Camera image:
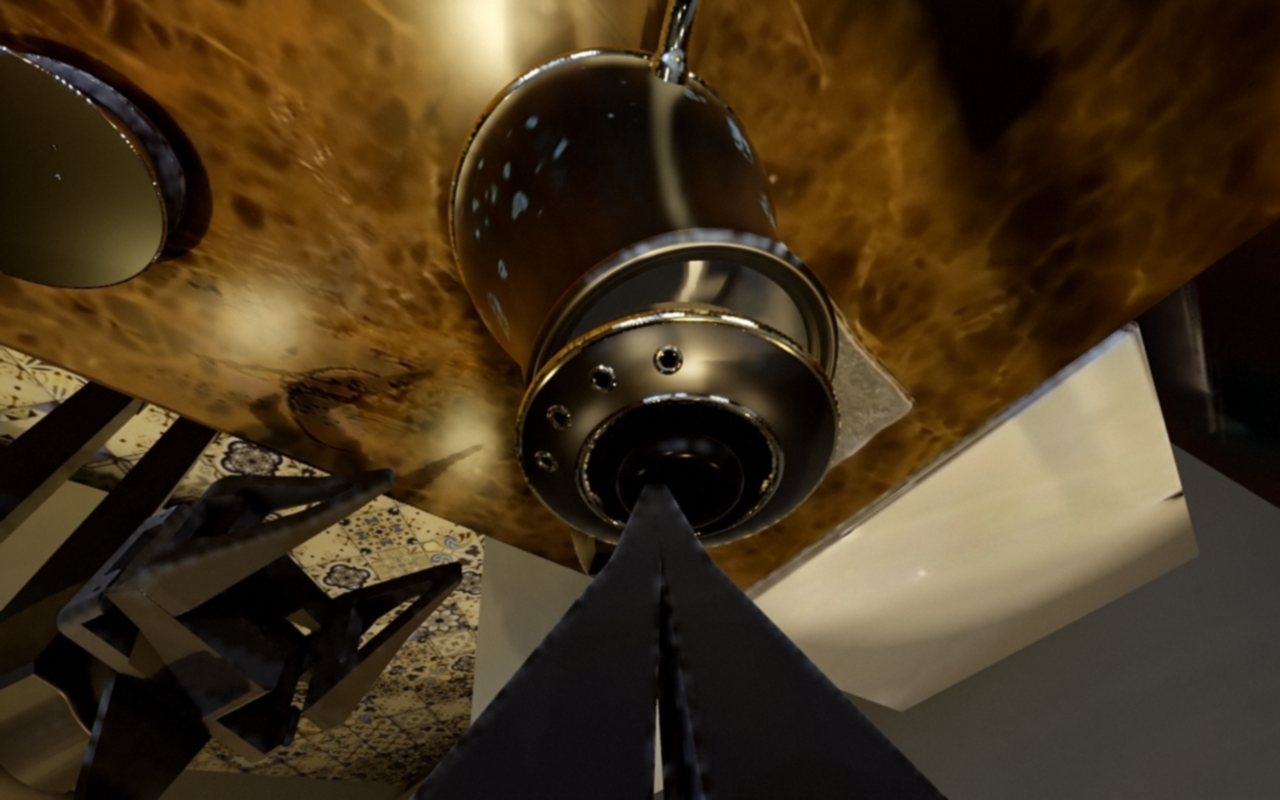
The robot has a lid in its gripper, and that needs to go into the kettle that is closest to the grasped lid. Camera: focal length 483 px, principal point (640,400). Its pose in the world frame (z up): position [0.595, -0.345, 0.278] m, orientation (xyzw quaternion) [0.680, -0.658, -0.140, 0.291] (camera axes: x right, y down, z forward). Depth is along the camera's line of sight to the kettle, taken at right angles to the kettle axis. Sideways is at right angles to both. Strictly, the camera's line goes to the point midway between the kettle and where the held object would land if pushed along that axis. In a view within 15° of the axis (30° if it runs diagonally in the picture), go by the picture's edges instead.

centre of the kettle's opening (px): (690,395)
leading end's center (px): (673,417)
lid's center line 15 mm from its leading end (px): (677,456)
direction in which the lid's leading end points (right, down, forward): [-0.01, -0.62, 0.79]
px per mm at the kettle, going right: 3.5
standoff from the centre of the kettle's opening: 8 mm
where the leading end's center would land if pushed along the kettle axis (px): (666,400)

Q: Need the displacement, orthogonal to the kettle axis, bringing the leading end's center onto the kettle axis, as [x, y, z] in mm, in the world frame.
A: [1.5, -6.8, 0.0]

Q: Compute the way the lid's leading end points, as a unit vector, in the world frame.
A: [0.05, -0.18, -0.98]

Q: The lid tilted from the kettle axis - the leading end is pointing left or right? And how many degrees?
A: 10.3° right

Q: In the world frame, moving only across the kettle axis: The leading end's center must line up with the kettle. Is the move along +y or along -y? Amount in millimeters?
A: 7 mm -y

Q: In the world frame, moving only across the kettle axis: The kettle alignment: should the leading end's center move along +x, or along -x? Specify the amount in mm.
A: 2 mm +x
